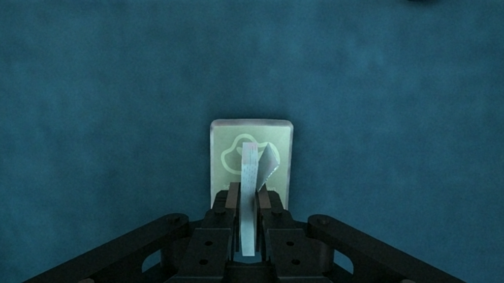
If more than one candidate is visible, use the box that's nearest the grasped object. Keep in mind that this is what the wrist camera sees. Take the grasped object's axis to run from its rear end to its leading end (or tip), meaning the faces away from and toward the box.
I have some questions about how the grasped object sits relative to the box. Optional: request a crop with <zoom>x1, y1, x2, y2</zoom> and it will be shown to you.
<zoom>130, 43, 370, 283</zoom>
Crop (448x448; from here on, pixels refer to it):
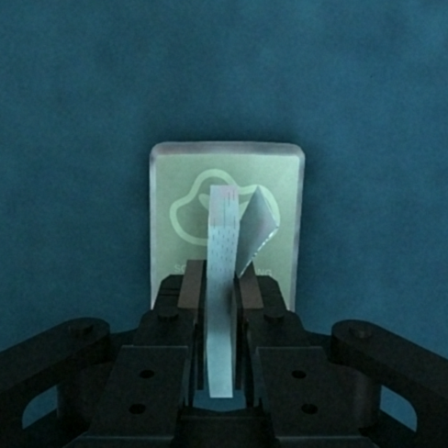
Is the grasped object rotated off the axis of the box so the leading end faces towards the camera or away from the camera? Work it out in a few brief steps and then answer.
Leading end at (226,278)
10 mm back along its center line: (226,301)
If it were straight, that would be at (226,291)
The difference has a component of 11.2 px away from the camera
At about 2.99 px/mm, that's 11.2 / 2.99 = 3.7 mm
Its rear end leans asin(3.7 / 10) = 22° that way, so its leading end points towards the camera
Final answer: Towards
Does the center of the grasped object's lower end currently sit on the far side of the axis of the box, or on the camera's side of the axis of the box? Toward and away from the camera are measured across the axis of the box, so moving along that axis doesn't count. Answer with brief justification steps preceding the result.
Leading end at (226,278), box at (225,255)
Gap along the axis ≈ 15.6 mm
Pushed straight on, it lands at (225,261)
Its miss has a component of 6.0 px away from the camera
Scale that way ≈ 2.63 px/mm
Offset = 6.0 / 2.63 = 2.3 mm
Final answer: Far side
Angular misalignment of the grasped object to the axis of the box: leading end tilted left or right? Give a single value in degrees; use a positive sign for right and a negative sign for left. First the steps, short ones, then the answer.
Leading end at (226,278)
10 mm back along its center line: (226,301)
If it were straight, that would be at (226,291)
The difference has a component of 0.2 px right
At about 3.21 px/mm, that's 0.2 / 3.21 = 0.1 mm
Its rear end leans asin(0.1 / 10) = 1° that way, so its leading end points left
Final answer: -1
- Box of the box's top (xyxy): [154, 152, 299, 349]
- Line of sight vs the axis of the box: 20°
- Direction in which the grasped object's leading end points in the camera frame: [-0.02, -0.56, 0.83]
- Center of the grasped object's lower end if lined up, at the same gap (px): (225,271)
